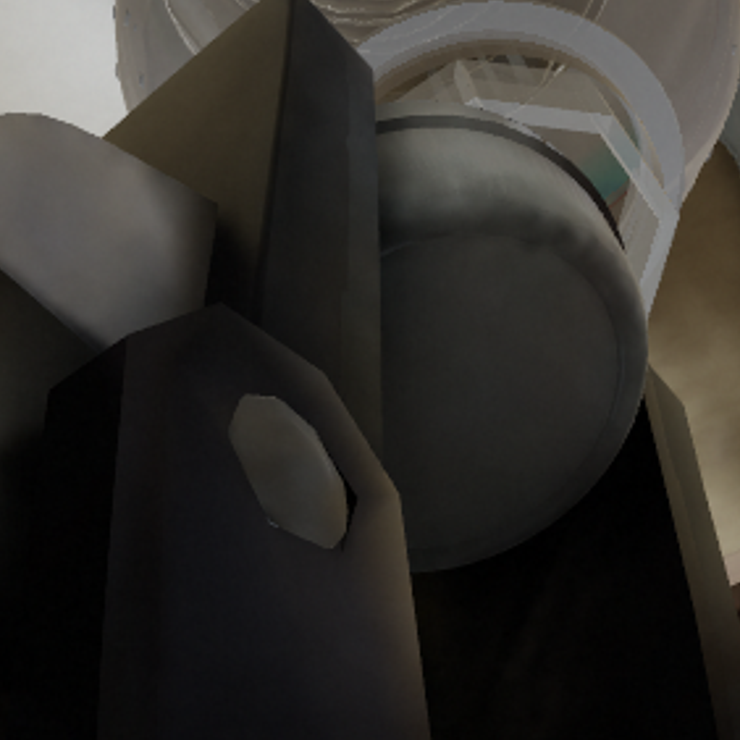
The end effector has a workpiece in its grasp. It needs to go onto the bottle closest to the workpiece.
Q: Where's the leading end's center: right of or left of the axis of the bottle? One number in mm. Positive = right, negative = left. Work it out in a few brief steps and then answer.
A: Leading end at [399, 317], bottle at [508, 258]
Gap along the axis ≈ 5.1 mm
Pushed straight on, it lands at [391, 277]
Its miss has a component of 117.8 px left
Scale that way ≈ 14.54 px/mm
Offset = 117.8 / 14.54 = 8.1 mm
Answer: -8.1

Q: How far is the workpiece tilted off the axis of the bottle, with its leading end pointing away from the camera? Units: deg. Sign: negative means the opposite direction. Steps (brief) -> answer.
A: If it were straight, the workpiece would be seen about 33° from end-on
It's seen about 30° from end-on
Its rear end leans 33 - 30 = 3° towards the camera, so its leading end points away from the camera
Answer: 3

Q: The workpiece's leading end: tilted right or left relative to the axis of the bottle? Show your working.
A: Leading end at [399, 317]
10 mm back along its center line: [442, 391]
If it were straight, that would be at [416, 409]
The difference has a component of 30.1 px right
At about 17.09 px/mm, that's 30.1 / 17.09 = 1.8 mm
Its rear end leans asin(1.8 / 10) = 10° that way, so its leading end points left
Answer: Left
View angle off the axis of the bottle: 32°
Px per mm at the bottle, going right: 14.5
